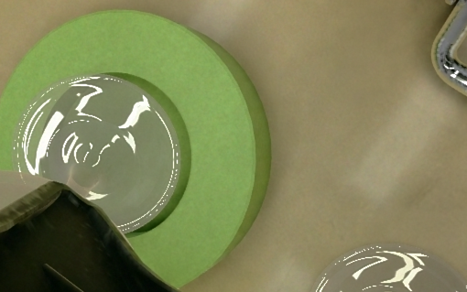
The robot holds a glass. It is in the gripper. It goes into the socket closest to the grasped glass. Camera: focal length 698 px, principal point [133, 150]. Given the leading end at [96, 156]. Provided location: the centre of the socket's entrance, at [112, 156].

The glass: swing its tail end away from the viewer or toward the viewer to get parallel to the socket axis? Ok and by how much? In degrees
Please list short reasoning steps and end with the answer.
Leading end at [96, 156]
30 mm back along its center line: [82, 180]
If it were straight, that would be at [61, 160]
The difference has a component of 15.5 px toward the viewer
At about 2.3 px/mm, that's 15.5 / 2.3 = 6.7 mm
Its tail end leans asin(6.7 / 30) = 13° that way, so its leading end points away from the viewer
So: away, 13 deg
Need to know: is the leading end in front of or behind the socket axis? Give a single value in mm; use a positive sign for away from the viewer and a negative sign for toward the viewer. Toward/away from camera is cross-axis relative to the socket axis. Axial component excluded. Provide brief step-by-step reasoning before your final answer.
Leading end at [96, 156], socket at [112, 156]
Gap along the axis ≈ 16.4 mm
Pushed straight in, it lands at [112, 154]
Its miss has a component of 0.4 px toward the viewer
Scale that way ≈ 2.04 px/mm
Offset = 0.4 / 2.04 = 0.2 mm
So: -0.2
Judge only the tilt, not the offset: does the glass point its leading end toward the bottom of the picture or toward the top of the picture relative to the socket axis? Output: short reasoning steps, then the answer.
Leading end at [96, 156]
30 mm back along its center line: [82, 180]
If it were straight, that would be at [61, 160]
The difference has a component of 22.0 px toward the bottom of the picture
At about 2.61 px/mm, that's 22.0 / 2.61 = 8.4 mm
Its tail end leans asin(8.4 / 30) = 16° that way, so its leading end points toward the top of the picture
So: up
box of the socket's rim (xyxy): [39, 72, 191, 238]
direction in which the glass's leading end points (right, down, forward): [0.13, -0.30, 0.95]
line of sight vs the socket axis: 25 deg
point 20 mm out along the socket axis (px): [92, 158]
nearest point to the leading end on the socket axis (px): [95, 158]
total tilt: 21 deg
